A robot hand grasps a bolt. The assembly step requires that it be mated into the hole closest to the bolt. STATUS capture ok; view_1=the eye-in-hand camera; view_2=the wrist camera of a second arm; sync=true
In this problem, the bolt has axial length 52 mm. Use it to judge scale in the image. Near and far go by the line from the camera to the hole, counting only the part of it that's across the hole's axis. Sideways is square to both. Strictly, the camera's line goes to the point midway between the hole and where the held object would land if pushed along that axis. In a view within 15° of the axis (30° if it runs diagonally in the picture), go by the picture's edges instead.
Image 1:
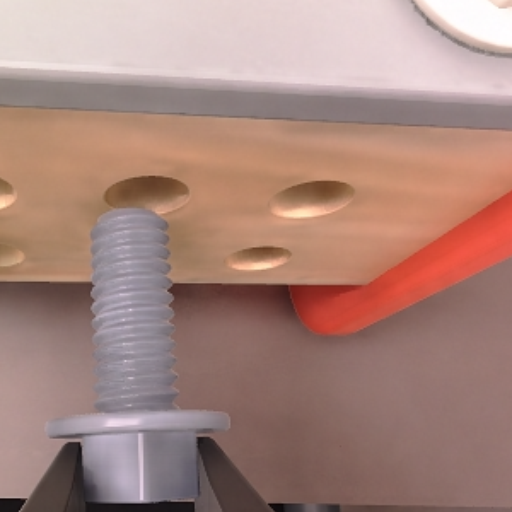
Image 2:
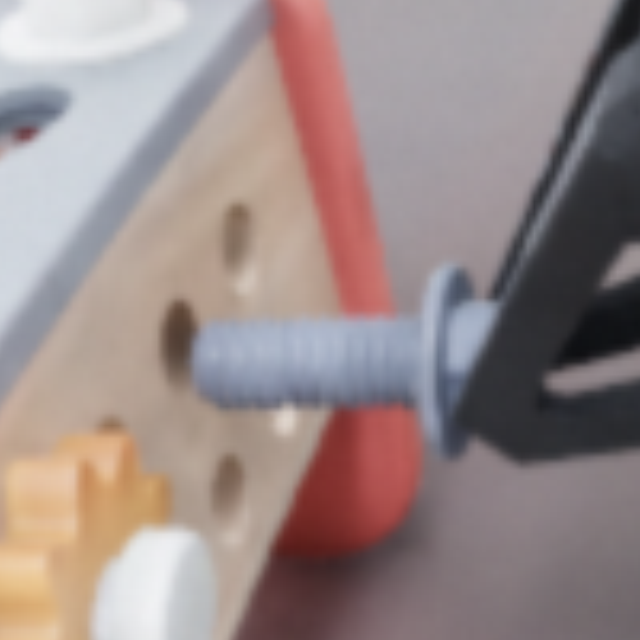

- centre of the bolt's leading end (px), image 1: (131, 220)
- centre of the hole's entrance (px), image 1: (146, 196)
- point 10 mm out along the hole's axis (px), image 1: (148, 242)
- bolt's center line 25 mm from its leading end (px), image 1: (136, 343)
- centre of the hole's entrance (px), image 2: (181, 348)
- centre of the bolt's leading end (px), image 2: (205, 362)
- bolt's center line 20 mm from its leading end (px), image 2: (325, 359)
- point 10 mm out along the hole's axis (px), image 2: (239, 344)
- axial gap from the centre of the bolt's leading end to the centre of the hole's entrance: 5 mm
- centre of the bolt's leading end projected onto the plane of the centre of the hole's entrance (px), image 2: (177, 364)
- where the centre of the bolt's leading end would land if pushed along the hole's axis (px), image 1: (130, 198)
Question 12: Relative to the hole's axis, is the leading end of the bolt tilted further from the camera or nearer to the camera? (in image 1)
nearer
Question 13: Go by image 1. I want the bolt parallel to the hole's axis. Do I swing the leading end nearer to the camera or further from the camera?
further
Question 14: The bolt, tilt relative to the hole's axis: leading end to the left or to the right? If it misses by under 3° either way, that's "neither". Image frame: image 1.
neither
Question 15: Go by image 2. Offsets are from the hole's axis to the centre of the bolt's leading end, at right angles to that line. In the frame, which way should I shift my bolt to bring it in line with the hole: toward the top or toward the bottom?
top
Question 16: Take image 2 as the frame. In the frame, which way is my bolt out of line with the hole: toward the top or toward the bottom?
bottom
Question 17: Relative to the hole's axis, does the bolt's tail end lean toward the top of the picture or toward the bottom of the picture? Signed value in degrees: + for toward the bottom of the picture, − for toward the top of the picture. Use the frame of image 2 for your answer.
+2
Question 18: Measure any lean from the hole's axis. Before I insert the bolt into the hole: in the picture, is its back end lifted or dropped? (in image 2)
Dropped
